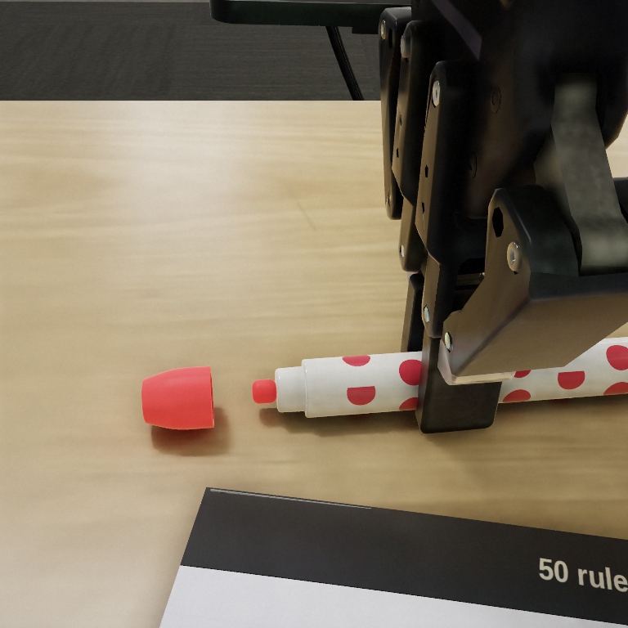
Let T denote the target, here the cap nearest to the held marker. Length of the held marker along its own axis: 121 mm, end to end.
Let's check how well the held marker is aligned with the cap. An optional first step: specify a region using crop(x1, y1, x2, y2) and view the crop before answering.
crop(170, 300, 390, 520)
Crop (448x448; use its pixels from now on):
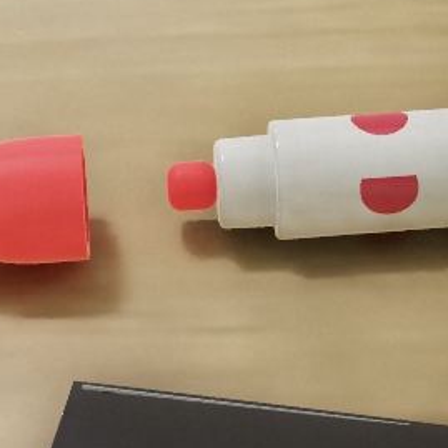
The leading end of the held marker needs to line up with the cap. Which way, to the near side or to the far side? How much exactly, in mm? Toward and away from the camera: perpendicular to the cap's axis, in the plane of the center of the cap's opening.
Unclear from this view: somewhere between 21.0 mm to the near side and 5.0 mm to the far side. I'd look again from closer, or from another side.
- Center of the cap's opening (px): [85, 196]
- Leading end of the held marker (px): [167, 187]
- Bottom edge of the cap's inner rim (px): [88, 245]
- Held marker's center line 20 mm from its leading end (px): [307, 177]
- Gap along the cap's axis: 11.4 mm
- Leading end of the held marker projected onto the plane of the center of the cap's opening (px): [85, 193]
